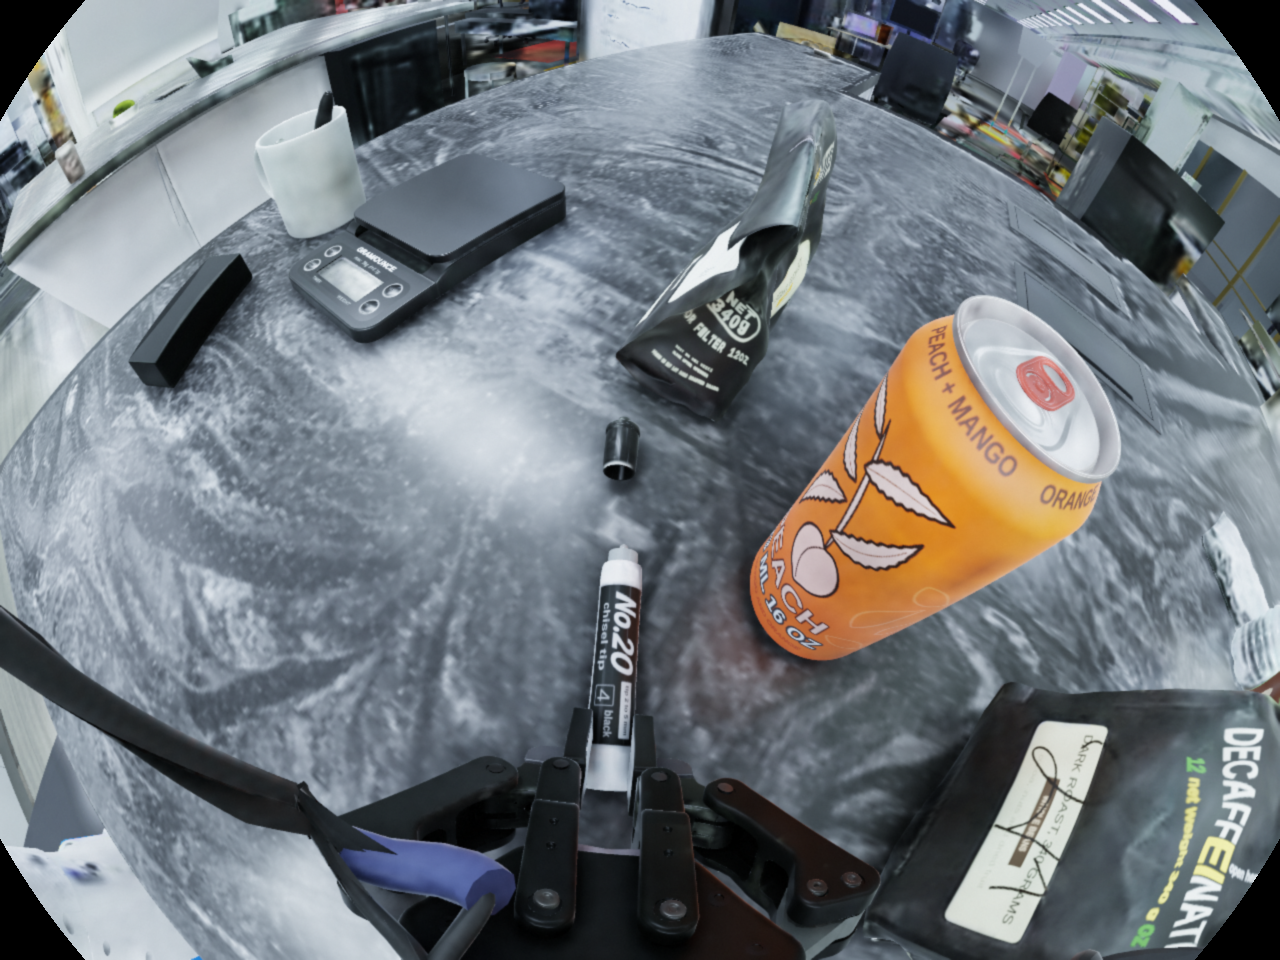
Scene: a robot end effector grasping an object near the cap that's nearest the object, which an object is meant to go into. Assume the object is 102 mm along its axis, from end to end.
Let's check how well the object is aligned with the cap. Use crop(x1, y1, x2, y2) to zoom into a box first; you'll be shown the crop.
crop(470, 420, 740, 690)
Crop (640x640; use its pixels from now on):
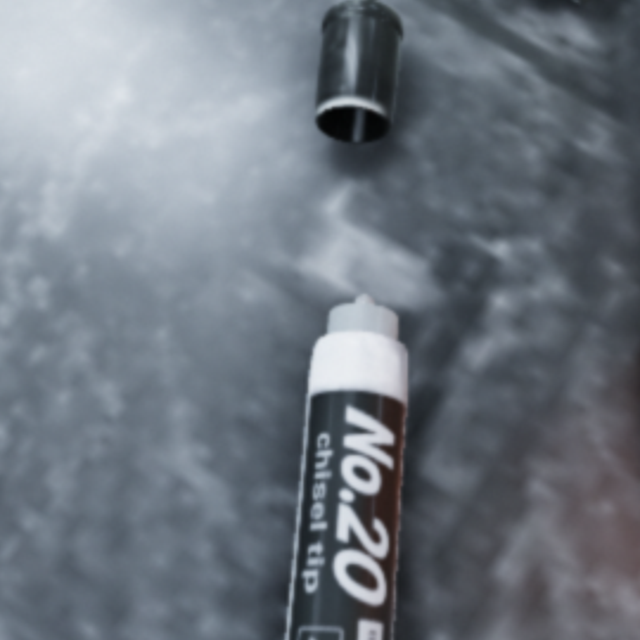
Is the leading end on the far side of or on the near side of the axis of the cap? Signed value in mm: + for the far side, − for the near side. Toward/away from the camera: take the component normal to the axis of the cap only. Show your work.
Leading end at [365, 295], cap at [352, 124]
Gap along the axis ≈ 37.2 mm
Pushed straight in, it lands at [380, 121]
Its miss has a component of 5.9 px to the near side
Scale that way ≈ 2.6 px/mm
Offset = 5.9 / 2.6 = 2.3 mm
Answer: -2.3
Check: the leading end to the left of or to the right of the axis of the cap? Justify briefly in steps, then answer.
Leading end at [365, 295], cap at [352, 124]
Gap along the axis ≈ 37.2 mm
Pushed straight in, it lands at [380, 121]
Its miss has a component of 26.9 px right
Scale that way ≈ 5.06 px/mm
Offset = 26.9 / 5.06 = 5.3 mm
Answer: right
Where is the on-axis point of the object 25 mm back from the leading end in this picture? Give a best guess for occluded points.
[355, 425]
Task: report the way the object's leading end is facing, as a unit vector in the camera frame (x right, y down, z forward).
[0.06, -0.85, 0.52]
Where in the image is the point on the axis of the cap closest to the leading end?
[335, 297]
